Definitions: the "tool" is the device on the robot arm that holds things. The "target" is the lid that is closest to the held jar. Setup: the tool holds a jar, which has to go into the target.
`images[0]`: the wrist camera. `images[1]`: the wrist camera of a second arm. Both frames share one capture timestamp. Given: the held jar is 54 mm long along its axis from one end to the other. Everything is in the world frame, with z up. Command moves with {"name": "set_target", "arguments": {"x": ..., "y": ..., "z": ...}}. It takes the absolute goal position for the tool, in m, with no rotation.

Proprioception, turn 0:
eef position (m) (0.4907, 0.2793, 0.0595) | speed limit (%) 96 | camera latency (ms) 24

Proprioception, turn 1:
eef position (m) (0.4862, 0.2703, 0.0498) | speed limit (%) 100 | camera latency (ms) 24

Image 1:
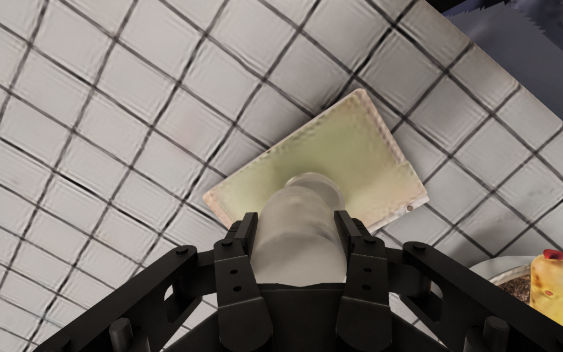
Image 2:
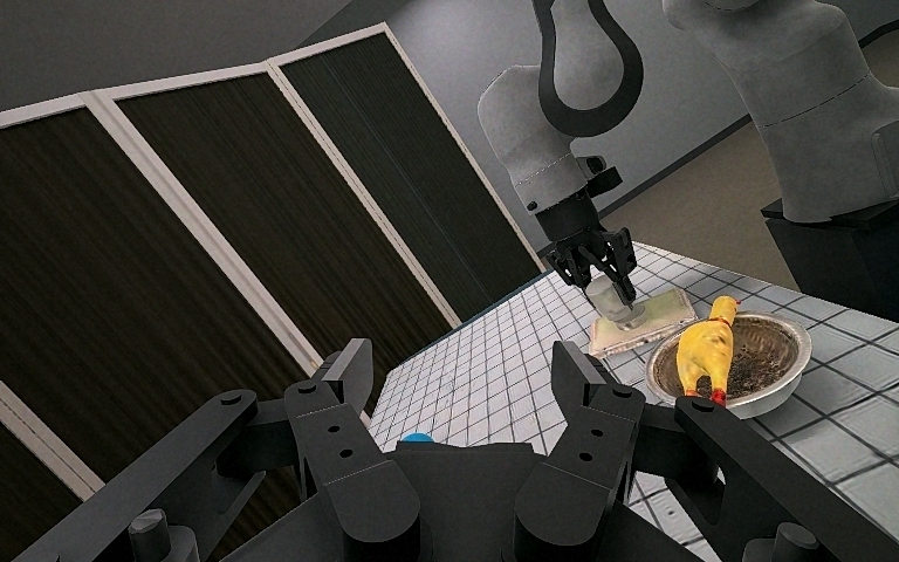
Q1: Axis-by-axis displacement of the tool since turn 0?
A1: (-0.0045, -0.0090, -0.0097)
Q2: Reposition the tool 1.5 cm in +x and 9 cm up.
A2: {"name": "set_target", "arguments": {"x": 0.5012, "y": 0.2703, "z": 0.1398}}
